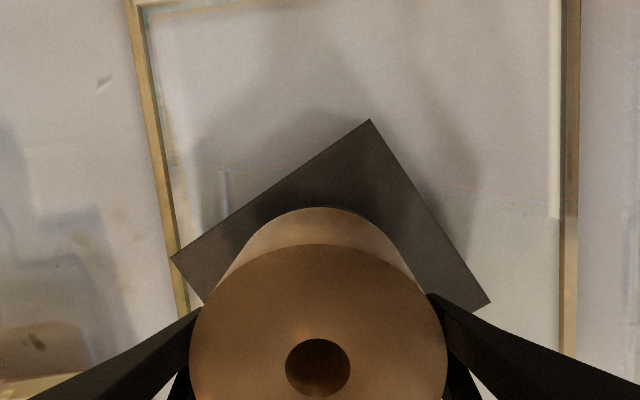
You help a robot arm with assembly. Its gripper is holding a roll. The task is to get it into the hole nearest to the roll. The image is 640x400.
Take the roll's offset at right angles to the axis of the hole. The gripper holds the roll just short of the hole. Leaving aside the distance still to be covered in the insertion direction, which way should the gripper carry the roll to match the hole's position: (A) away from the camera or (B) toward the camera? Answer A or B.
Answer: A
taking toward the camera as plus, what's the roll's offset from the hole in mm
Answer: +4 mm
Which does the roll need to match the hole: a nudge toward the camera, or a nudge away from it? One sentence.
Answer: It needs a nudge away from the camera.
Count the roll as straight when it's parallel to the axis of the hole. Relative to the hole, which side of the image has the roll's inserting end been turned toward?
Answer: Left
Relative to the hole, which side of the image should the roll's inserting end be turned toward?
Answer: Right
